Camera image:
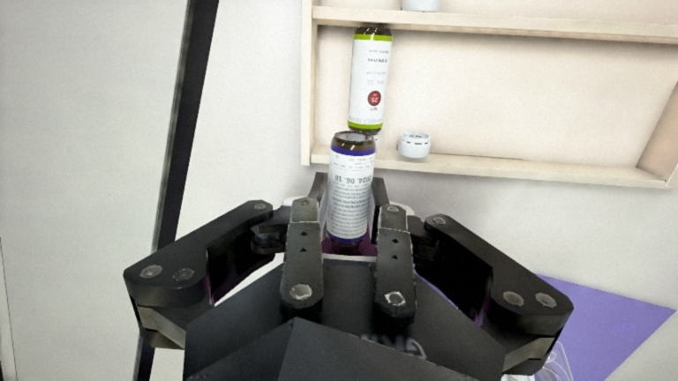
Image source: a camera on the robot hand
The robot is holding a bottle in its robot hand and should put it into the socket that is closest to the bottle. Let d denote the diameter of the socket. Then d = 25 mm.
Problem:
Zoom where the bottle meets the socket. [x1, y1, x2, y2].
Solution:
[240, 100, 450, 310]
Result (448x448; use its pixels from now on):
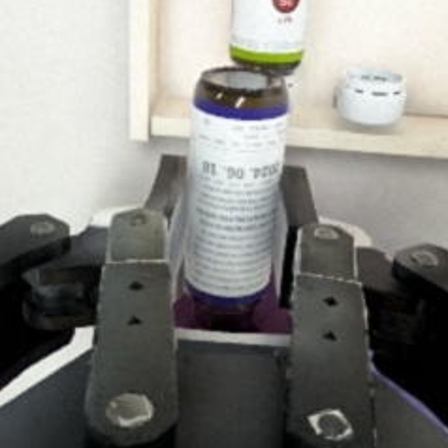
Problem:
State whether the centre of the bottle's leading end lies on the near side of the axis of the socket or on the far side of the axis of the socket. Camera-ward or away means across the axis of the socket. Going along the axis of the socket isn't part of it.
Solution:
Far side
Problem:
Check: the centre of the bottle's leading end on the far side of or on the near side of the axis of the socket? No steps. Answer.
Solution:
Far side
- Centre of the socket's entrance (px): (222, 341)
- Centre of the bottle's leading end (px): (223, 312)
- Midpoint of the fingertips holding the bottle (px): (232, 194)
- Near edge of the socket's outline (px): (220, 371)
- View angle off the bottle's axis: 54.2°
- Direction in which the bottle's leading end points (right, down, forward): [-0.06, 0.90, 0.44]
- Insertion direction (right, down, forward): [-0.05, 0.90, 0.43]
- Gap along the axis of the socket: 3.7 mm
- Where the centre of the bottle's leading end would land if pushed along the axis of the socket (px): (222, 322)
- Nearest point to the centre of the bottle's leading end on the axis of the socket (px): (222, 330)
